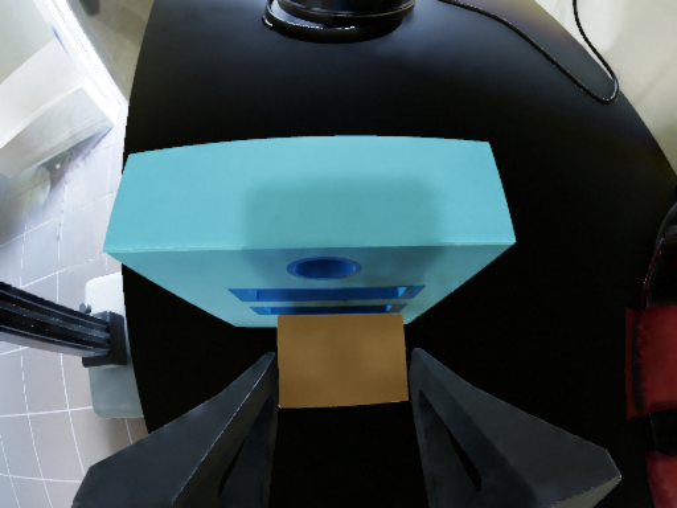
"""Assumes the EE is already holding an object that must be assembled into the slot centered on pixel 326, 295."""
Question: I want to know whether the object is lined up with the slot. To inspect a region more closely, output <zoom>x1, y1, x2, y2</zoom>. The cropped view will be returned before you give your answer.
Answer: <zoom>180, 200, 450, 470</zoom>
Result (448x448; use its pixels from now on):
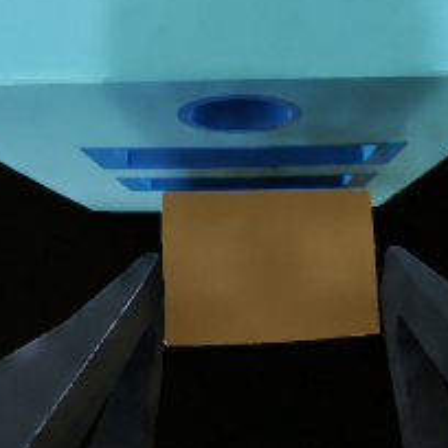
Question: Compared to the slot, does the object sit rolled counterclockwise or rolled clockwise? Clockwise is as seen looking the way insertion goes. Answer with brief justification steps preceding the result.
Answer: Across its leading end, its midline runs from [162, 195] to [362, 192]
Matched to the slot, that would run from [164, 197] to [365, 190]
So it's rolled about 8° clockwise
Answer: clockwise
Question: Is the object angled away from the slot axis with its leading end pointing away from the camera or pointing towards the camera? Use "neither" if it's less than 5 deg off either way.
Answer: neither
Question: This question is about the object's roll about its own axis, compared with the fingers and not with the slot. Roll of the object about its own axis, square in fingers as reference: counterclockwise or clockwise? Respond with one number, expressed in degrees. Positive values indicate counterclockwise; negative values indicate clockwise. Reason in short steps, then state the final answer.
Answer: Across its leading end, its midline runs from [162, 195] to [362, 192]
Square in the fingers, that would run from [164, 197] to [366, 189]
So it's rolled about 9° clockwise
Answer: -9
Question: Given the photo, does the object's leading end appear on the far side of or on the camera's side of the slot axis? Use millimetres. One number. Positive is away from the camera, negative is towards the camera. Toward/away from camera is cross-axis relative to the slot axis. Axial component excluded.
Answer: 21.7
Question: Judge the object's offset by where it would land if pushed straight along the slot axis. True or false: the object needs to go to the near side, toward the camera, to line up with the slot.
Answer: True
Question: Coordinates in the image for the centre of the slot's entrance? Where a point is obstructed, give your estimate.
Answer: [244, 158]
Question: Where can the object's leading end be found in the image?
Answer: [265, 195]
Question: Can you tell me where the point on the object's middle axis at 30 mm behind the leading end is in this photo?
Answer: [270, 322]
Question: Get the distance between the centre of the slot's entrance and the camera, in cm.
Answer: 10.9 cm
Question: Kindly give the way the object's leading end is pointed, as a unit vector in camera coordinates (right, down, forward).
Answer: [-0.04, -0.94, 0.34]
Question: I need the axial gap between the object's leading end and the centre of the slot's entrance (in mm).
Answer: 3.9 mm
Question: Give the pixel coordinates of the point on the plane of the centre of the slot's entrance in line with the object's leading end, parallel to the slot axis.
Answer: [265, 178]
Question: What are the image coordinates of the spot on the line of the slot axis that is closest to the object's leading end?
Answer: [244, 177]
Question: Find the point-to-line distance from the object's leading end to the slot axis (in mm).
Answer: 22.2 mm
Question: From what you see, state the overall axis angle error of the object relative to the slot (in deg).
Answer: 1 deg
